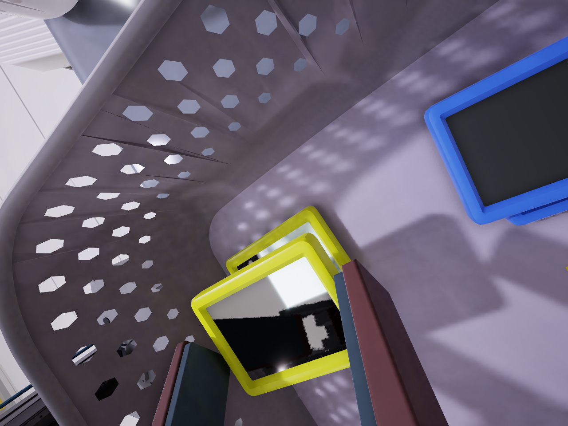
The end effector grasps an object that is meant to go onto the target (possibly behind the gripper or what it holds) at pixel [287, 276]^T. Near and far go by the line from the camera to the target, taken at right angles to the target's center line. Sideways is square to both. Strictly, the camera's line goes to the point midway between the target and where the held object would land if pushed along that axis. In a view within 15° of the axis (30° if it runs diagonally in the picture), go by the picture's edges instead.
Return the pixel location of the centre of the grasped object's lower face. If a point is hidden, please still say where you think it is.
(281, 314)

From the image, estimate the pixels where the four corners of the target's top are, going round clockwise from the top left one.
(221, 263), (308, 206), (365, 290), (270, 335)

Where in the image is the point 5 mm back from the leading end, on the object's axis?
(276, 323)

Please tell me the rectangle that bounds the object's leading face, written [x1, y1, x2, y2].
[198, 228, 384, 383]

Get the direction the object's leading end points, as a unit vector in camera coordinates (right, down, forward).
[0.32, -0.22, 0.92]

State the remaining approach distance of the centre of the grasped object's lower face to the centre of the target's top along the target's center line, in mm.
28.0 mm

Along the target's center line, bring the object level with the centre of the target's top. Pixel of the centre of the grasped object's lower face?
(303, 279)

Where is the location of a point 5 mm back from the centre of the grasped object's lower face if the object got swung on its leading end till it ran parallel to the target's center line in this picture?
(276, 323)

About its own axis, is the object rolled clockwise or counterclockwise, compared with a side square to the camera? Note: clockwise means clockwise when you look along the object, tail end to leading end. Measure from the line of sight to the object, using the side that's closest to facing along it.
Clockwise

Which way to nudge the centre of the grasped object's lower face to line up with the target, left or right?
Left

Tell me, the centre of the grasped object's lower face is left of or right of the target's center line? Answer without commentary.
Right

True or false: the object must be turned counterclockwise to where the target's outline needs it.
True

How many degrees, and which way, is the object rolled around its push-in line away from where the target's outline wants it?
2° clockwise.

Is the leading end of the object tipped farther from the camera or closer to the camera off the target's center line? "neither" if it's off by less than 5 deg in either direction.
neither
